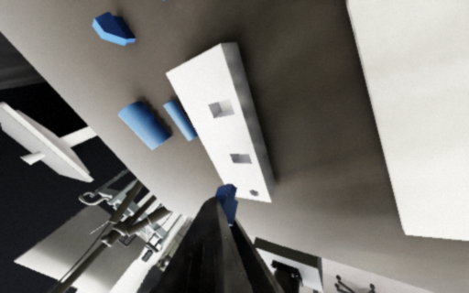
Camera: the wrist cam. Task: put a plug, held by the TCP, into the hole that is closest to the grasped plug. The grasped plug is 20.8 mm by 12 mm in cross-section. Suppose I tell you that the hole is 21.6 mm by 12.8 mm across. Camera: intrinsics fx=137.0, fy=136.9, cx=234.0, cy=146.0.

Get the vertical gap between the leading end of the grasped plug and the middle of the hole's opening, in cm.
3.5 cm
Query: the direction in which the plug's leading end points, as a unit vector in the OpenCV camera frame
[0.22, -0.65, 0.73]
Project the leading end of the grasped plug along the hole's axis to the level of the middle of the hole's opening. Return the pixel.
x=242, y=159
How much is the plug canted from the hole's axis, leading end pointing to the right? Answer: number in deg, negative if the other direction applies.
-11.3
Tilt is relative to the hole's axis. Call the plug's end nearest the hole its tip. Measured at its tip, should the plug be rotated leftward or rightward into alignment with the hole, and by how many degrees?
Rightward, 11.3°
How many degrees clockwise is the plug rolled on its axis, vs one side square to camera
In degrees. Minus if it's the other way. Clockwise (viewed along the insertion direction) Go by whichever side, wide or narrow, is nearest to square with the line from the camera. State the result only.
36.0
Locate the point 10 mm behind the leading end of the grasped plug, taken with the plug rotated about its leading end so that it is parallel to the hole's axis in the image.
x=220, y=198
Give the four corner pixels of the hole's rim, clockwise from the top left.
x=229, y=153, x=248, y=153, x=252, y=163, x=233, y=163
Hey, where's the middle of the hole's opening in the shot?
x=240, y=158
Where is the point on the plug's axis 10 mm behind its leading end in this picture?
x=223, y=199
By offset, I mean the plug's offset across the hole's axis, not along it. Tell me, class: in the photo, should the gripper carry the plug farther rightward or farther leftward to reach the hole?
It should carry it farther leftward.
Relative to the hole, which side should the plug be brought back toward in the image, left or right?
Left
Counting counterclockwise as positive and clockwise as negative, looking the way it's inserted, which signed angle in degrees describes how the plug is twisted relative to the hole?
20.9°
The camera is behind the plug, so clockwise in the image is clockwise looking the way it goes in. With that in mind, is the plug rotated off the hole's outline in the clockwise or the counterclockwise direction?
It's rotated off in the counterclockwise direction.
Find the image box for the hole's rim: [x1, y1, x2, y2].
[229, 153, 252, 163]
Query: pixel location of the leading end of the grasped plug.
x=226, y=187
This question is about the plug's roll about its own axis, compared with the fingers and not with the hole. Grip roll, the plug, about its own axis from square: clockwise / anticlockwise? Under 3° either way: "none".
Anticlockwise
